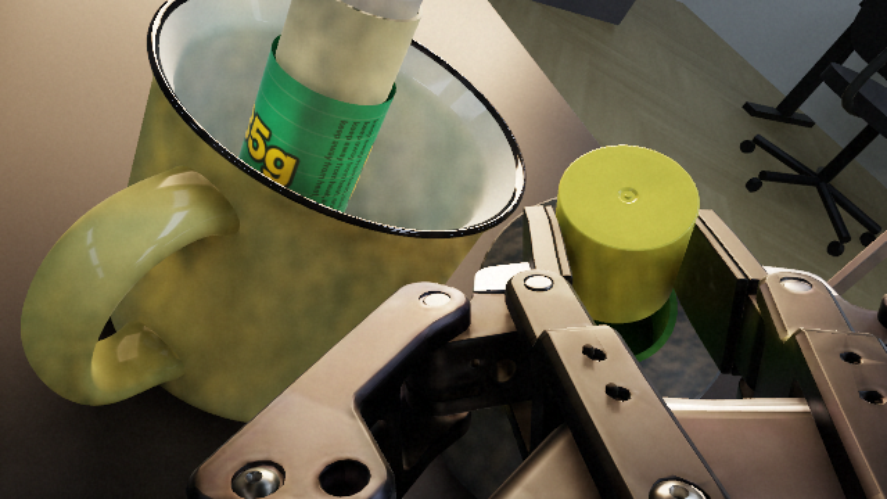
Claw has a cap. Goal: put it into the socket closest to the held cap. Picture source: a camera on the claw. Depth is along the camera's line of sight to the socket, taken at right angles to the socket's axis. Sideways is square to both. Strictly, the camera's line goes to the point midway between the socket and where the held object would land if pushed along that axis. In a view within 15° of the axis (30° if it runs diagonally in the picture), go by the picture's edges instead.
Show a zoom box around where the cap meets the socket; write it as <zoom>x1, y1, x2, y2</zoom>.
<zoom>460, 180, 740, 460</zoom>
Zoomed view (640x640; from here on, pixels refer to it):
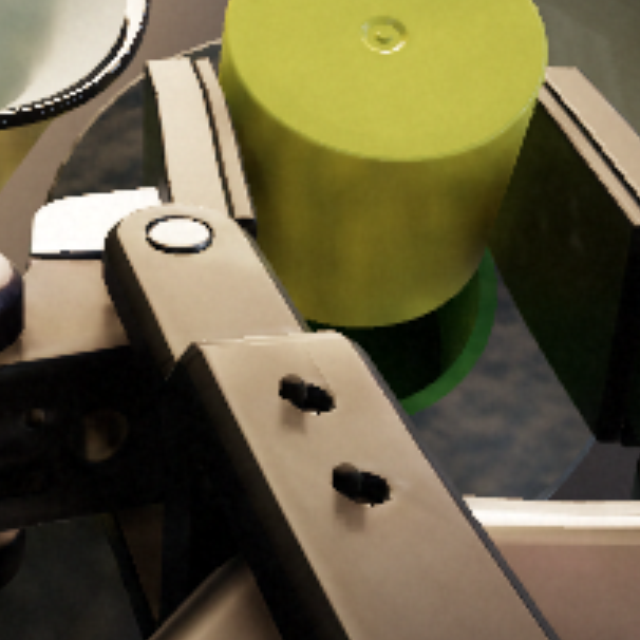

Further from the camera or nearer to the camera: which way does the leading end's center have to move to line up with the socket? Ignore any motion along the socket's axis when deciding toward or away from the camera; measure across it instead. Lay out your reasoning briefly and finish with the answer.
Leading end at x=345, y=207, socket at x=329, y=269
Gap along the axis ≈ 10.7 mm
Pushed straight in, it lands at x=327, y=251
Its miss has a component of 16.3 px further from the camera
Scale that way ≈ 7.74 px/mm
Offset = 16.3 / 7.74 = 2.1 mm
Answer: Nearer

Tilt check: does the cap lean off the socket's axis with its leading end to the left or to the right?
Right

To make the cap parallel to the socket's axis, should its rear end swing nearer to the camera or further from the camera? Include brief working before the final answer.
If it were straight, the cap would be seen about 30° from end-on
It's seen about 35° from end-on
Its rear end leans 35 - 30 = 5° further from the camera, so its leading end points nearer to the camera
Answer: Nearer

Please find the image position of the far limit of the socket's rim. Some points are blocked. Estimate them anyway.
x=378, y=153

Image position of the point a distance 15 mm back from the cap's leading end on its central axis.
x=364, y=123

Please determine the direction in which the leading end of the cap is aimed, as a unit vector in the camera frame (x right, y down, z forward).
[0.06, 0.58, 0.81]

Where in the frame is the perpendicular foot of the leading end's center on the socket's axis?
x=348, y=226

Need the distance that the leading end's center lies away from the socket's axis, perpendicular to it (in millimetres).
2.3 mm
